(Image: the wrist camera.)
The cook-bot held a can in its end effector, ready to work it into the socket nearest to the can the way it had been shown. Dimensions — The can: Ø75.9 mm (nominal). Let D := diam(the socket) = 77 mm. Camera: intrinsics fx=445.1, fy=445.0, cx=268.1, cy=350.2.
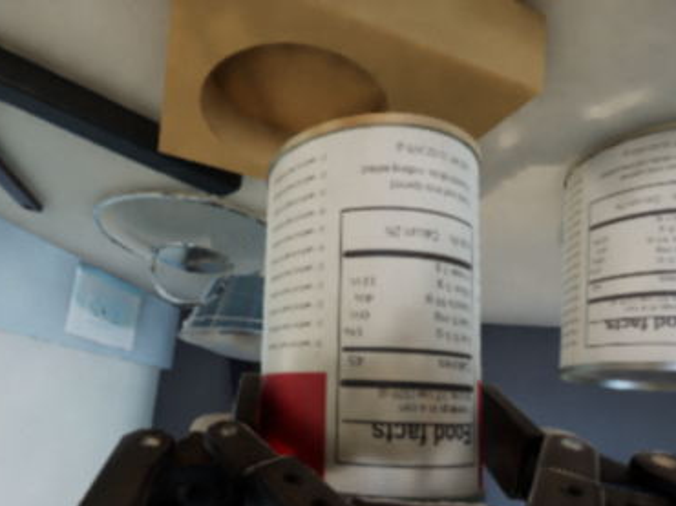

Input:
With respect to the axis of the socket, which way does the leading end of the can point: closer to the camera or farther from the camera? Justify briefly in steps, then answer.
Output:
If it were straight, the can would be seen about 60° from end-on
It's seen about 63° from end-on
Its rear end leans 63 - 60 = 3° farther from the camera, so its leading end points closer to the camera
=> Closer
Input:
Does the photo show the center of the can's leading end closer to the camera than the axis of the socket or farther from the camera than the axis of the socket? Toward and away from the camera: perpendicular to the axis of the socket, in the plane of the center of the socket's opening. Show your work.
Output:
Leading end at (368, 178), socket at (293, 120)
Gap along the axis ≈ 28.9 mm
Pushed straight in, it lands at (375, 107)
Its miss has a component of 18.2 px closer to the camera
Scale that way ≈ 1.7 px/mm
Offset = 18.2 / 1.7 = 10.7 mm
=> Closer
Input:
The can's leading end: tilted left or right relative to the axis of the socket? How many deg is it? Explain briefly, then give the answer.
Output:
Leading end at (368, 178)
50 mm back along its center line: (366, 309)
If it were straight, that would be at (355, 307)
The difference has a component of 11.8 px right
At about 2.82 px/mm, that's 11.8 / 2.82 = 4.2 mm
Its rear end leans asin(4.2 / 50) = 5° that way, so its leading end points left
=> Left, 5 deg
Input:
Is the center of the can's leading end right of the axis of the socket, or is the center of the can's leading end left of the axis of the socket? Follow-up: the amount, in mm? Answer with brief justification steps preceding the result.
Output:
Leading end at (368, 178), socket at (293, 120)
Gap along the axis ≈ 28.9 mm
Pushed straight in, it lands at (375, 107)
Its miss has a component of 79.9 px right
Scale that way ≈ 2.53 px/mm
Offset = 79.9 / 2.53 = 31.6 mm
=> Right, 31.6 mm
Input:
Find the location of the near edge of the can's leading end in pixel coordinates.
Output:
(388, 112)
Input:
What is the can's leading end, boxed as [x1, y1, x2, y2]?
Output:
[266, 112, 480, 219]
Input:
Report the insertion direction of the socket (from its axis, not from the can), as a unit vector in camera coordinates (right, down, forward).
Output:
[0.12, -0.98, 0.14]
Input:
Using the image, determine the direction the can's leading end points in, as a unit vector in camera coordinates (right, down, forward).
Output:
[0.04, -0.99, 0.11]
